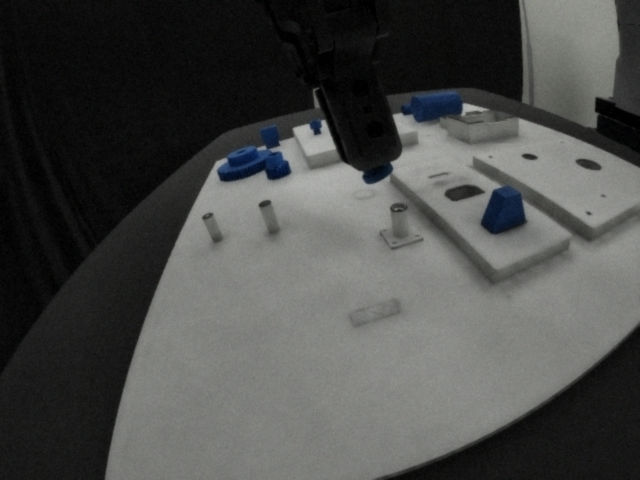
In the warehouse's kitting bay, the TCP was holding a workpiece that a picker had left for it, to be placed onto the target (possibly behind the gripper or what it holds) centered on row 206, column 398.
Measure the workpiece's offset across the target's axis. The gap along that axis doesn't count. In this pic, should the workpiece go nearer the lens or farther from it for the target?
Farther

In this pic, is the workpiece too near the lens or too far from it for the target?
Too near

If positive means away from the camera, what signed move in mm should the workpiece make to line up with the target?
+2.4 mm

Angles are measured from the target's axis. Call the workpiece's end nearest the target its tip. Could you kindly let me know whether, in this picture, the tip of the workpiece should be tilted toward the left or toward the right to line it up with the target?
The tip should be tilted toward the left.

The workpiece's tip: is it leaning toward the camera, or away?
toward

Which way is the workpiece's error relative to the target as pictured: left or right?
Left
